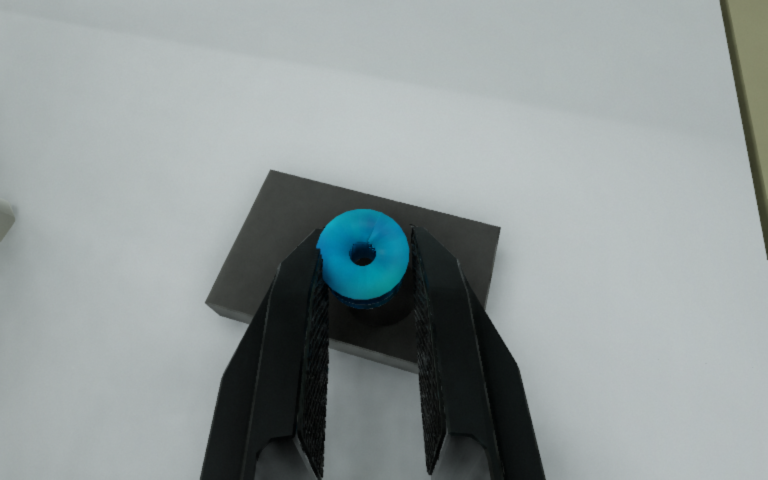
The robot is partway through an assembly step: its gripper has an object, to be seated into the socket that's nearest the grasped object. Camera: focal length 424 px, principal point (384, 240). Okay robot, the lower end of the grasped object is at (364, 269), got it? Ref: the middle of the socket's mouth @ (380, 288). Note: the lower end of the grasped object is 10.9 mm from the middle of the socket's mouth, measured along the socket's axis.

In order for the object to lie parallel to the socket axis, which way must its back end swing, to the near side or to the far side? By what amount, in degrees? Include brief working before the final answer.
Bottom at (364, 269)
10 mm back along its center line: (363, 259)
If it were straight, that would be at (363, 252)
The difference has a component of 6.5 px to the near side
At about 3.9 px/mm, that's 6.5 / 3.9 = 1.7 mm
Its back end leans asin(1.7 / 10) = 10° that way, so its bottom points to the far side
=> Far side, 10 deg
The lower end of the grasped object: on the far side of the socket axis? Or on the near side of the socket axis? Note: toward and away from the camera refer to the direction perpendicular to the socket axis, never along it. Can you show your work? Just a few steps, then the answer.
Bottom at (364, 269), socket at (380, 288)
Gap along the axis ≈ 10.9 mm
Pushed straight in, it lands at (366, 283)
Its miss has a component of 5.5 px to the far side
Scale that way ≈ 3.39 px/mm
Offset = 5.5 / 3.39 = 1.6 mm
=> Far side
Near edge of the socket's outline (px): (381, 326)
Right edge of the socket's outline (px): (418, 287)
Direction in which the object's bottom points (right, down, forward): [-0.01, 0.28, 0.96]
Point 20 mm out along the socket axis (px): (380, 260)
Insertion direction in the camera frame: [-0.01, 0.44, 0.90]
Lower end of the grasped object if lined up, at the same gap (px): (380, 274)
